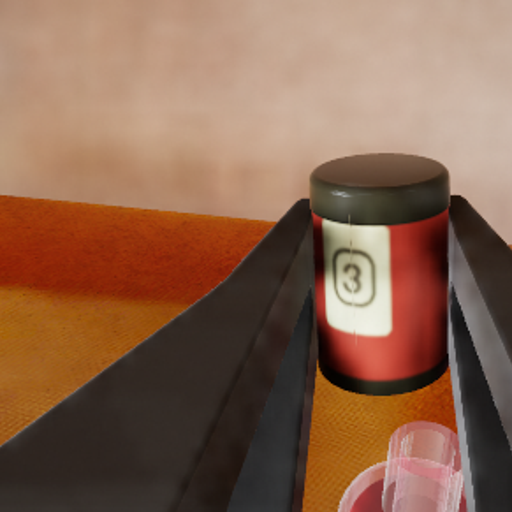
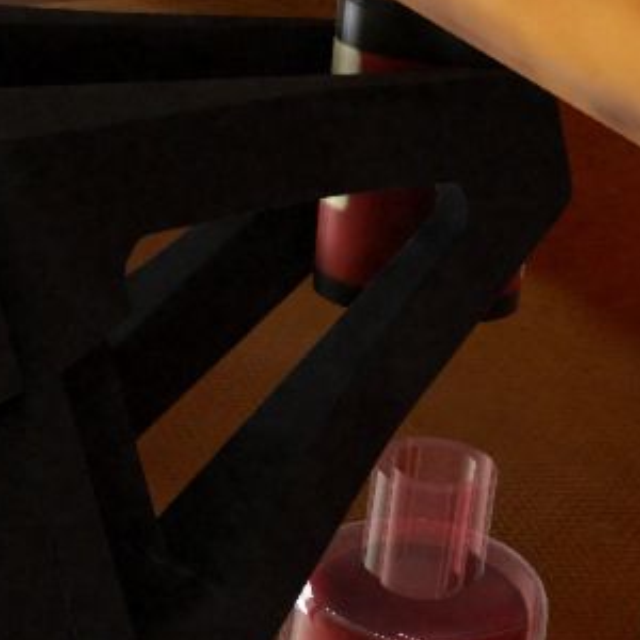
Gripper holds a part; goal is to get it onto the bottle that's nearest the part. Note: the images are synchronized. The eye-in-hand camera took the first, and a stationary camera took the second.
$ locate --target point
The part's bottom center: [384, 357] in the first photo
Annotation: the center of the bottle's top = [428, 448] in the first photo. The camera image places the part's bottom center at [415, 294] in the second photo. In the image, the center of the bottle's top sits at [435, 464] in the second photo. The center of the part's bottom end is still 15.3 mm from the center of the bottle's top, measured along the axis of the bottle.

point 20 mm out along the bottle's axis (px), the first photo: [443, 342]
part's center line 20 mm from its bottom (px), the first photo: [381, 240]
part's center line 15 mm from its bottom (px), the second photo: [430, 154]
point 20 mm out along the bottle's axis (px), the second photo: [459, 289]
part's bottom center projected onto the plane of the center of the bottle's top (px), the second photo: [399, 426]
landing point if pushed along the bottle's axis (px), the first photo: [374, 436]
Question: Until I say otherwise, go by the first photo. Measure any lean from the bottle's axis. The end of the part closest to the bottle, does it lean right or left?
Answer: It leans right.
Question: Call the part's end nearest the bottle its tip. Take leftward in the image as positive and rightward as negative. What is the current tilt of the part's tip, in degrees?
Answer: -8°
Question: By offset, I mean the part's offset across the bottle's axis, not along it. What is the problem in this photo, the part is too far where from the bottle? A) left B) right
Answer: A
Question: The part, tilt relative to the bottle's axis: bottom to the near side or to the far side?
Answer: near side
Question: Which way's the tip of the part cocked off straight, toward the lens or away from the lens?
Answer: Toward
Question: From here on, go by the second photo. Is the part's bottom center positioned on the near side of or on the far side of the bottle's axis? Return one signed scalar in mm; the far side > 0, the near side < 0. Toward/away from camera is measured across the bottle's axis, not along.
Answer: 8
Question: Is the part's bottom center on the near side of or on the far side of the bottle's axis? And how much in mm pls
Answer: 8 mm to the far side
